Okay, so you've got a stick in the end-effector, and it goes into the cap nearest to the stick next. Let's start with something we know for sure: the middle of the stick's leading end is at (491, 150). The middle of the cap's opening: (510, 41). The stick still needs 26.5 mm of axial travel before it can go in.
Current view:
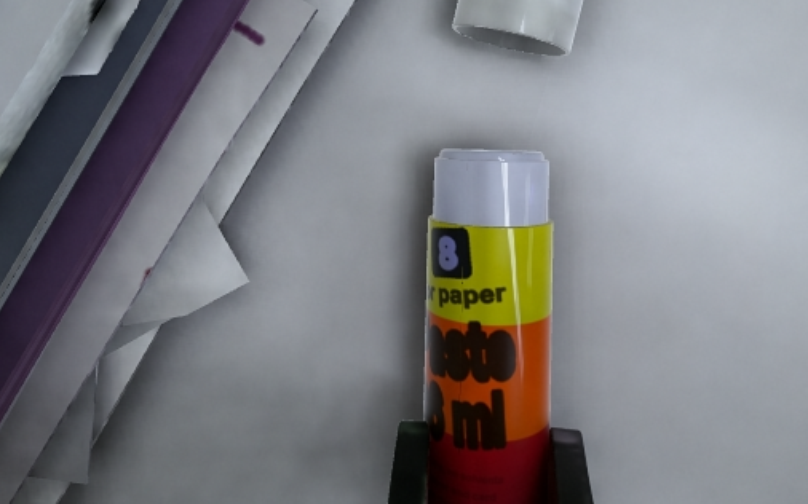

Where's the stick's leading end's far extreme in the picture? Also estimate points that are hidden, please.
(491, 149)
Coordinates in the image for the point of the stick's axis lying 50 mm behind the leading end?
(487, 364)
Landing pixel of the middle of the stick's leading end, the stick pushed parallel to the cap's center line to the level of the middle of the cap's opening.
(517, 41)
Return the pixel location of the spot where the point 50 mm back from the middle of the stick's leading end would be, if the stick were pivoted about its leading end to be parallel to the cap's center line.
(442, 354)
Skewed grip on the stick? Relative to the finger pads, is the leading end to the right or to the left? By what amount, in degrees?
Left, 1°
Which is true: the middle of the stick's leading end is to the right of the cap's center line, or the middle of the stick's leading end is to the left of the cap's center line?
Right
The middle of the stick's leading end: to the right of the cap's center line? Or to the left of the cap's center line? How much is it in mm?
Right, 2 mm
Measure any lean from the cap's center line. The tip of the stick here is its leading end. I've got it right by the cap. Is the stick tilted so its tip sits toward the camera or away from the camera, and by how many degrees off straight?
Tip away from the camera, 2°
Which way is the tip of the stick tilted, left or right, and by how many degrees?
Left, 12 degrees
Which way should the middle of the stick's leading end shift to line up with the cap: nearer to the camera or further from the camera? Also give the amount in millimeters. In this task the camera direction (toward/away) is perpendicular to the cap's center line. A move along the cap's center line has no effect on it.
Can't tell exactly from this view: probably between 1 mm nearer and 10 mm further. I'd look again from closer, or from another side.
